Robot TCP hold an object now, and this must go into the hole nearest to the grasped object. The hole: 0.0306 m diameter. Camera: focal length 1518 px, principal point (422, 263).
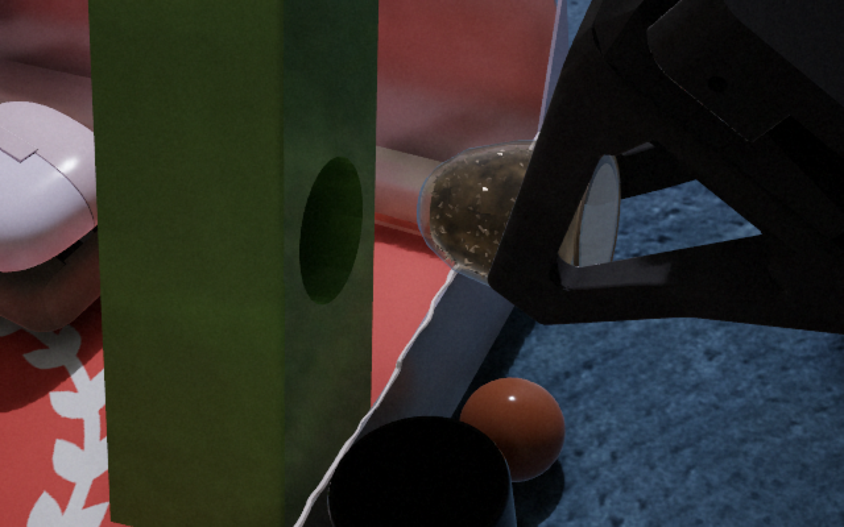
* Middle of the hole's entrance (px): (332, 230)

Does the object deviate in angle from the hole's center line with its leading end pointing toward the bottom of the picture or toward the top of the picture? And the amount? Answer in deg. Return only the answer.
Down, 1 degree
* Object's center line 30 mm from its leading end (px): (576, 223)
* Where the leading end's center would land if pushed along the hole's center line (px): (321, 190)

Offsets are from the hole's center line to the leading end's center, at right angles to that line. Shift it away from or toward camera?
Away
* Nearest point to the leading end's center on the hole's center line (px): (435, 246)
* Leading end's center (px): (427, 205)
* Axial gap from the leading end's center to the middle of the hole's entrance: 22.7 mm

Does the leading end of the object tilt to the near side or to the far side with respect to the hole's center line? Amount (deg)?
Far side, 1 degree
